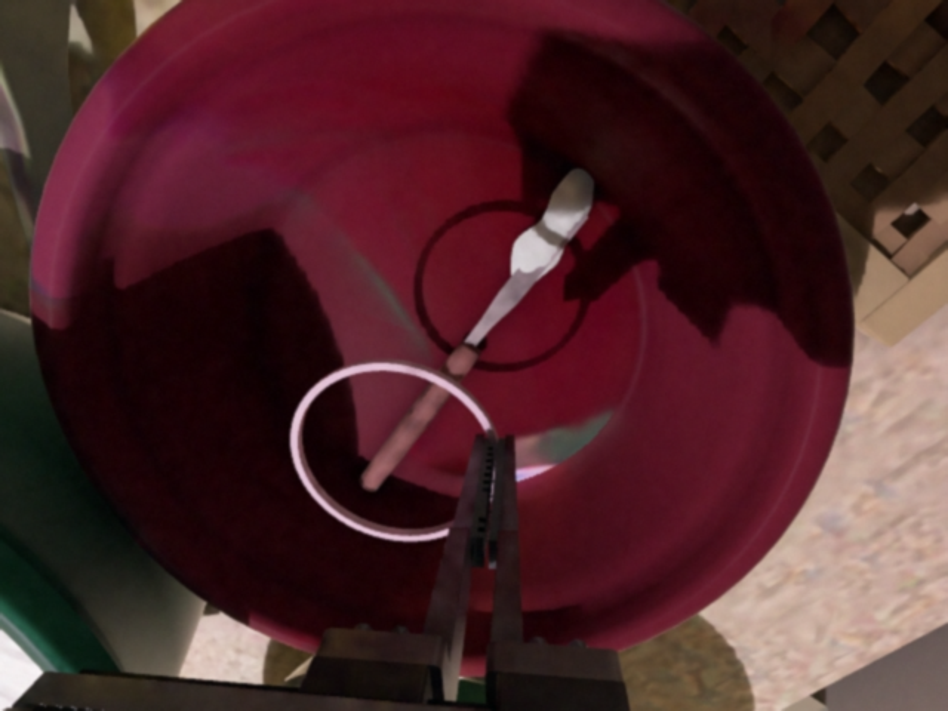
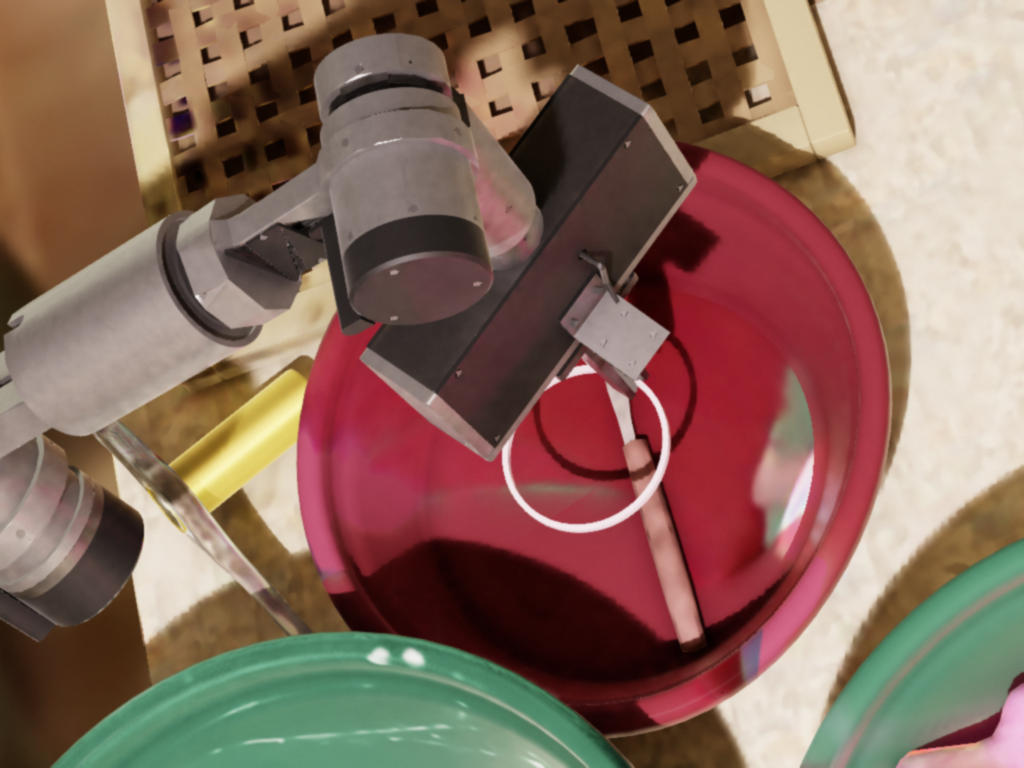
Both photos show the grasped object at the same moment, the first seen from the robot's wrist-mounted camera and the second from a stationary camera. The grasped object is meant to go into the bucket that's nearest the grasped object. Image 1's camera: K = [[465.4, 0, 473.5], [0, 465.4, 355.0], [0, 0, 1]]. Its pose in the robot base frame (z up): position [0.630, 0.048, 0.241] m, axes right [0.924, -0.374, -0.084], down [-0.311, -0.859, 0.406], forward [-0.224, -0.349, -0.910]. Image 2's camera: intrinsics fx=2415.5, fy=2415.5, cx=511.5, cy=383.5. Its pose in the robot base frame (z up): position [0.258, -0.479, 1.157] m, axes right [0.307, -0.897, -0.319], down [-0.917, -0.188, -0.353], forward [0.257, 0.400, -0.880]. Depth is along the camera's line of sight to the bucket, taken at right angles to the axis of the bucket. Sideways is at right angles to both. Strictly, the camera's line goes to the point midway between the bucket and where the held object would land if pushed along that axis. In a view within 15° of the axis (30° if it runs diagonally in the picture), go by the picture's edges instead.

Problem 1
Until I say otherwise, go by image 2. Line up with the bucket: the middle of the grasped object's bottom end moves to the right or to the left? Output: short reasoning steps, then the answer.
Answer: Leading end at (586, 449), bucket at (581, 425)
Gap along the axis ≈ 3.6 mm
Pushed straight in, it lands at (588, 451)
Its miss has a component of 7.6 px to the right
Scale that way ≈ 1.94 px/mm
Offset = 7.6 / 1.94 = 3.9 mm
So: left
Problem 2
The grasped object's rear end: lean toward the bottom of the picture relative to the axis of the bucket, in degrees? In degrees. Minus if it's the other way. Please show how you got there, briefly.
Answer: Leading end at (586, 449)
10 mm back along its center line: (580, 442)
If it were straight, that would be at (580, 442)
The difference has a component of 0.2 px toward the bottom of the picture
At about 1.92 px/mm, that's 0.2 / 1.92 = 0.1 mm
Its rear end leans asin(0.1 / 10) = 1° that way, so its leading end points toward the top of the picture
So: 1
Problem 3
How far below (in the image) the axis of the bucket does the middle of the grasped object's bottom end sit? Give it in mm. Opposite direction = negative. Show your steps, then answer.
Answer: Leading end at (586, 449), bucket at (581, 425)
Gap along the axis ≈ 3.6 mm
Pushed straight in, it lands at (588, 451)
Its miss has a component of 26.5 px toward the bottom of the picture
Scale that way ≈ 1.89 px/mm
Offset = 26.5 / 1.89 = 14.0 mm
So: 14.0
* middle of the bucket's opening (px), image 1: (416, 425)
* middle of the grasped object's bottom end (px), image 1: (396, 454)
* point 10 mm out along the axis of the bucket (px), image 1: (411, 439)
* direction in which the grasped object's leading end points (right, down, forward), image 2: [0.33, 0.34, 0.88]
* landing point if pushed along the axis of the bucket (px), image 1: (398, 449)
